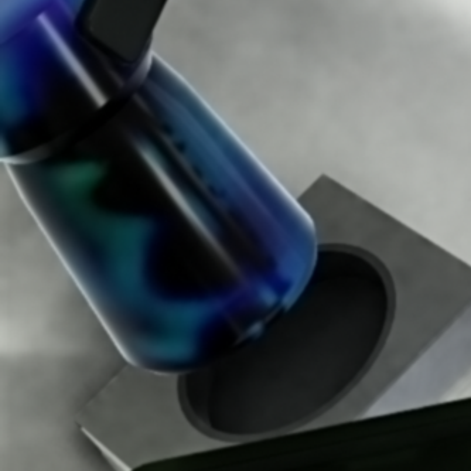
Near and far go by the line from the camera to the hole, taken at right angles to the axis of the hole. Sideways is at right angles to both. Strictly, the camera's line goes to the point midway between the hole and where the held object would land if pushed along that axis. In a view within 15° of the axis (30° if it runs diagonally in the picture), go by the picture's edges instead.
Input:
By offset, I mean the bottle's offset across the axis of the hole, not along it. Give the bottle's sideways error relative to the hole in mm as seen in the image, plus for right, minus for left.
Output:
-5.8 mm

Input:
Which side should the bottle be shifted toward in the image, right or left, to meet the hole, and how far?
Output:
Right, 5.8 mm

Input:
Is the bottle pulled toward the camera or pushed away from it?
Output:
pushed

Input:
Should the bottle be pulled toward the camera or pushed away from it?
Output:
pulled

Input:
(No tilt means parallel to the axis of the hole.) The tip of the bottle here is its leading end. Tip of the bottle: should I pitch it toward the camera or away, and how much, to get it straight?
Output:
Away, 10°

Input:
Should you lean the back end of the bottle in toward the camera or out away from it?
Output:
toward

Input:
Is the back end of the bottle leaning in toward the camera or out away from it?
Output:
away
